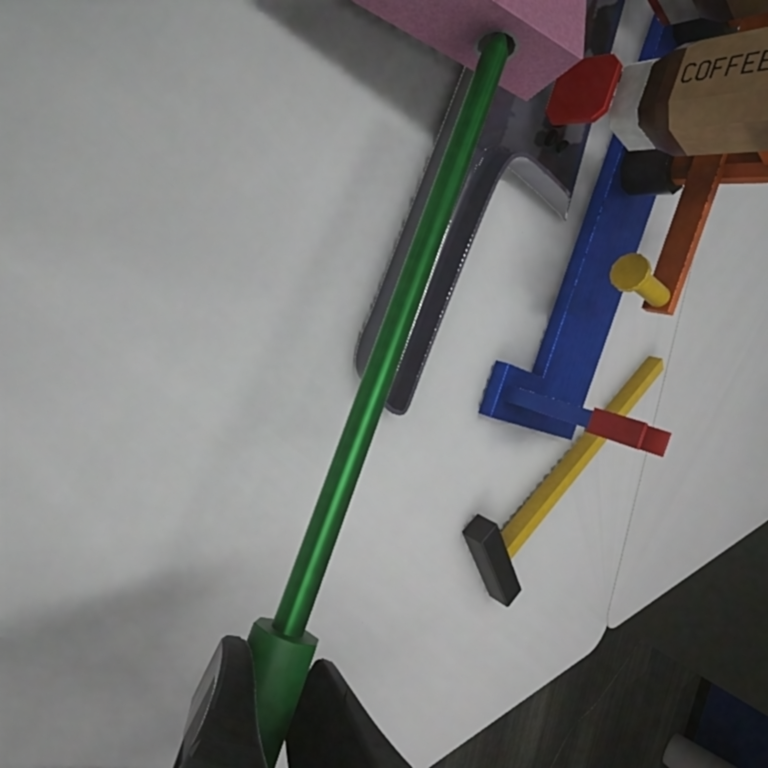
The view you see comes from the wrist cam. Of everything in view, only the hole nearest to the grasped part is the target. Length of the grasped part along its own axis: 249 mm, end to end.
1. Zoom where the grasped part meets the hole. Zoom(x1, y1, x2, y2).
zoom(440, 0, 570, 130)
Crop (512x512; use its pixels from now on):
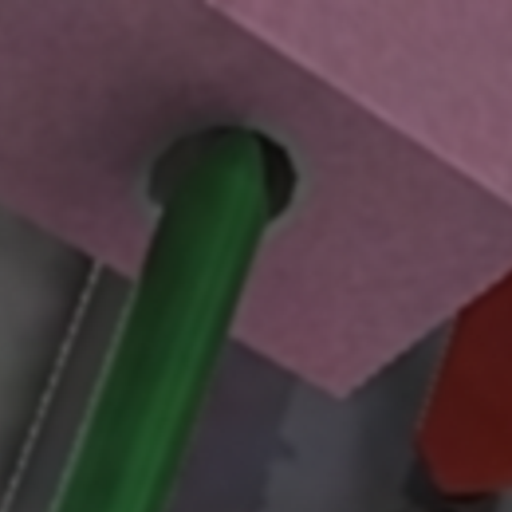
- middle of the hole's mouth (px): (221, 185)
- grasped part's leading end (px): (242, 141)
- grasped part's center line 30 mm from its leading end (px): (142, 418)
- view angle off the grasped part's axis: 45 deg
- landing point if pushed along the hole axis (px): (244, 111)
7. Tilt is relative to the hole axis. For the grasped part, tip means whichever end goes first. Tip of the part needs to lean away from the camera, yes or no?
No
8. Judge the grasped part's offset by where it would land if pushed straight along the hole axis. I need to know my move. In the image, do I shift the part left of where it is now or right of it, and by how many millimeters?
Left of it, 1.5 mm
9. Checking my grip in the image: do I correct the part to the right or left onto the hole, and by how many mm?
Left, 1.5 mm
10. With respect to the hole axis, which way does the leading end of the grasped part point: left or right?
right
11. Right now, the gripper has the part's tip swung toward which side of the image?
Right
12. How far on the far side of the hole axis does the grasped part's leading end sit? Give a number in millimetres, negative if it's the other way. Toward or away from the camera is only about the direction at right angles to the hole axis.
-8.4
